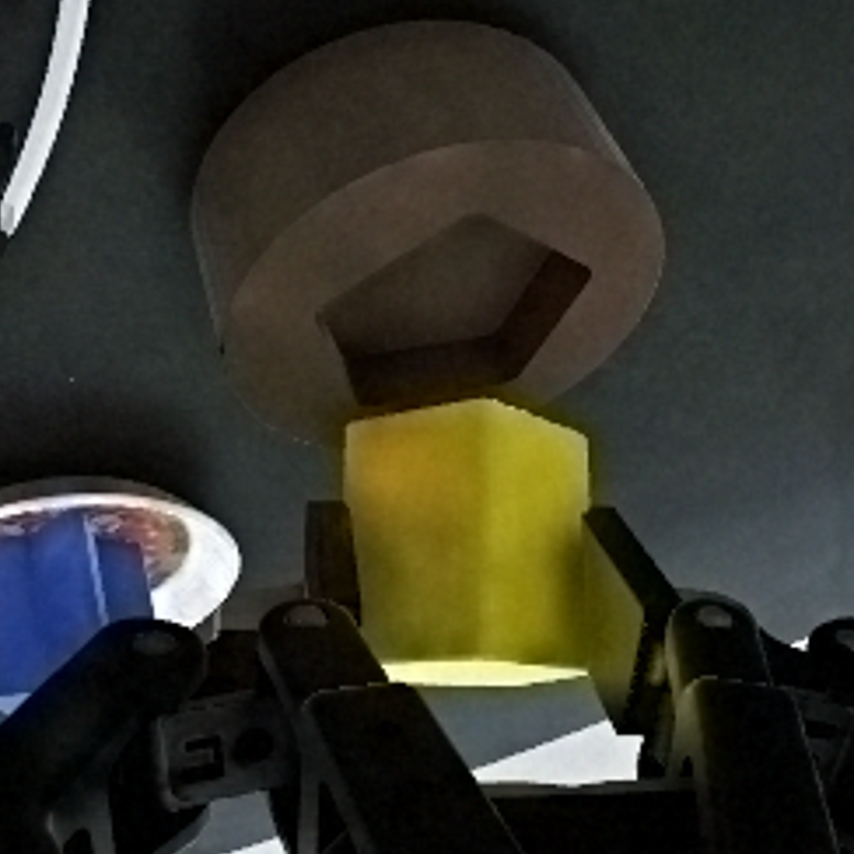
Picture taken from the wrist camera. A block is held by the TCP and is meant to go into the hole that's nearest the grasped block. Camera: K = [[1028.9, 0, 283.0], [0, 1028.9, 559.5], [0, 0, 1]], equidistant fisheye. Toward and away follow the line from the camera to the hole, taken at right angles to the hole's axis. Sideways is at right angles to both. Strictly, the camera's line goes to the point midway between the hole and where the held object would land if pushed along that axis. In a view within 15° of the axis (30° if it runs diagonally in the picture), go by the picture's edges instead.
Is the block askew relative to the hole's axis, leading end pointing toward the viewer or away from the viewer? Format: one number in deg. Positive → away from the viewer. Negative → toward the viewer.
-10
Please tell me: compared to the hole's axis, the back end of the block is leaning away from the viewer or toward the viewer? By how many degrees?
Away, 10°
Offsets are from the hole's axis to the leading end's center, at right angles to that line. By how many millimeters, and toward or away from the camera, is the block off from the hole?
19.2 mm away from the camera.
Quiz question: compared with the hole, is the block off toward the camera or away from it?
Away from it
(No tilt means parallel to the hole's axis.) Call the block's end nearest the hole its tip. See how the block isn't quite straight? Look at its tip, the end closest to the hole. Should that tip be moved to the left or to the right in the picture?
Left
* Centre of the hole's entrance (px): (453, 321)
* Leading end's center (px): (462, 441)
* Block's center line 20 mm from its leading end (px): (463, 556)
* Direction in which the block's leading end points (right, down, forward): [0.04, -0.98, 0.21]
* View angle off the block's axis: 71°
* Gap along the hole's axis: 10.1 mm
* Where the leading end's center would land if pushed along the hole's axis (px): (445, 394)
